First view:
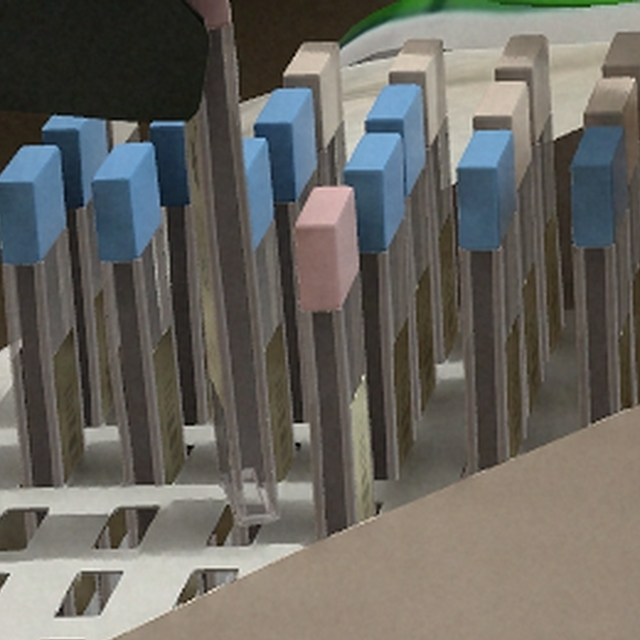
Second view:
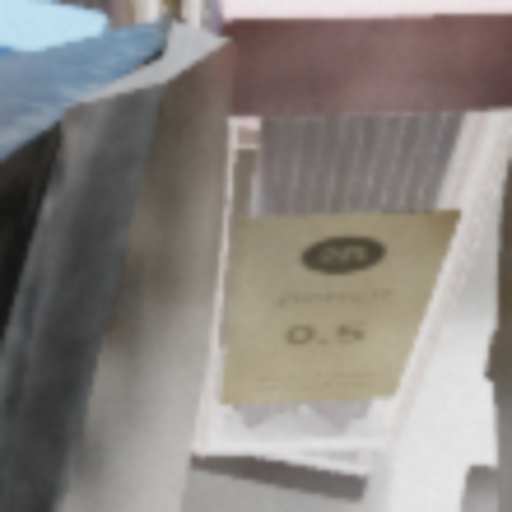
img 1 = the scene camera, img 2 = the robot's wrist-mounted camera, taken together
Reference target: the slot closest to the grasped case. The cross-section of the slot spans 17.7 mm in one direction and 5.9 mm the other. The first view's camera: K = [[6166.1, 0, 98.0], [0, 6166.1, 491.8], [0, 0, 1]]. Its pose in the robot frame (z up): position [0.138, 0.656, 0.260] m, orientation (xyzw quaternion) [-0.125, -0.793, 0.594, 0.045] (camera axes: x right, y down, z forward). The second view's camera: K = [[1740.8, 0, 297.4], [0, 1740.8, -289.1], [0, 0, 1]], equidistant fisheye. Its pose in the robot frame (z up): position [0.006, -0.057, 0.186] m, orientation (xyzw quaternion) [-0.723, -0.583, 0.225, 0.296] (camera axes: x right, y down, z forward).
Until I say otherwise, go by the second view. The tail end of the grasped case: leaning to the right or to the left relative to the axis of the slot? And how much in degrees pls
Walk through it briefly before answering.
Lower end at (293, 426)
50 mm back along its center line: (348, 176)
If it were straight, that would be at (307, 159)
The difference has a component of 41.8 px to the right
At about 15.77 px/mm, that's 41.8 / 15.77 = 2.7 mm
Its tail end leans asin(2.7 / 50) = 3° that way, so its lower end points to the left
Final answer: 3° right

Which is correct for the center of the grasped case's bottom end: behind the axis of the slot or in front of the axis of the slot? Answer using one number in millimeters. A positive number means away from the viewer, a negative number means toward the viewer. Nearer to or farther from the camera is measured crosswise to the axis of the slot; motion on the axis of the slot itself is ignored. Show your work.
The second view: lower end at (293, 426), slot at (272, 455)
The first view: lower end at (249, 500), slot at (238, 525)
Let g be the gap along the axis, d the offset away from the second view's camera, and s the offset to the right in the second view
s ≈ 1.8 mm
In the second view it looks 2.6 mm out along the axis: 0.33 g + 0.94 d - 0.02 s = 2.6
In the first view it looks 2.9 mm out along the axis: 0.95 g - 0.3 s = 2.9
Solving: g = 3.6 mm, d = 1.5 mm
Final answer: 1.5

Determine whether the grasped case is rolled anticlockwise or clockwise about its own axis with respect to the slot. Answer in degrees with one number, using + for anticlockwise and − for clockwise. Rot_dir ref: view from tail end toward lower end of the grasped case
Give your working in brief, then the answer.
Across its lower end, its midline runs from (191, 430) to (395, 422)
Matched to the slot, that would run from (193, 404) to (393, 448)
So it's rolled about 16° anticlockwise
Final answer: 16

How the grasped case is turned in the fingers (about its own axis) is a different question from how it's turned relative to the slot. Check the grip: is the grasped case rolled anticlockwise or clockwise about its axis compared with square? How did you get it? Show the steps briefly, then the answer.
Across its lower end, its midline runs from (191, 430) to (395, 422)
Square in the fingers, that would run from (191, 414) to (395, 437)
So it's rolled about 9° anticlockwise
Final answer: anticlockwise

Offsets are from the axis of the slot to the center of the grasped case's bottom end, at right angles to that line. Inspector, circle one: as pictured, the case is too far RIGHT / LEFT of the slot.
Right

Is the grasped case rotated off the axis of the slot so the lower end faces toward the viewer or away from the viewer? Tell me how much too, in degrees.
1° away
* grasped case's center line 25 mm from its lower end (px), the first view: (230, 308)
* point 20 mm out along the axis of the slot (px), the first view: (227, 369)
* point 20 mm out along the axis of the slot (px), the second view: (273, 374)
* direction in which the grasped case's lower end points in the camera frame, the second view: [-0.07, 0.67, 0.74]
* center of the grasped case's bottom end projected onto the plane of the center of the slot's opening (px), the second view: (293, 440)
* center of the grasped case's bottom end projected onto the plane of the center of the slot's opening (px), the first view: (251, 528)

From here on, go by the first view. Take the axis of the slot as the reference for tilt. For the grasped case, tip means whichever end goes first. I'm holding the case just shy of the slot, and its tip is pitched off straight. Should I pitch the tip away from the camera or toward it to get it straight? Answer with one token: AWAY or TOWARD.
TOWARD
